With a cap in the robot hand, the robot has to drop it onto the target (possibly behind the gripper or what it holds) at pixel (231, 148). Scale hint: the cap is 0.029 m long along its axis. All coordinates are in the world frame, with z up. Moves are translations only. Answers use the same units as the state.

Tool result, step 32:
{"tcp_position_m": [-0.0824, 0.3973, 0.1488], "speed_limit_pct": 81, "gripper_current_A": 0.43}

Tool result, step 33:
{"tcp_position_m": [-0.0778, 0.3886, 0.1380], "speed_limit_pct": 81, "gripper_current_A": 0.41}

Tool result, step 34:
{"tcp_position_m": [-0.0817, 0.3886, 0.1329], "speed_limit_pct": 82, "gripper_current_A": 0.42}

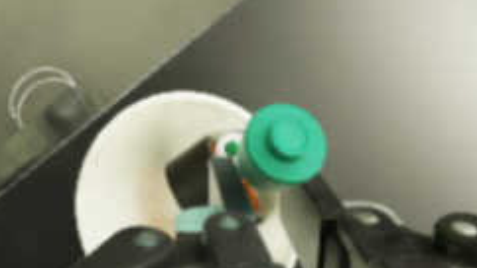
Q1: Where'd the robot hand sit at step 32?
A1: [-0.0824, 0.3973, 0.1488]
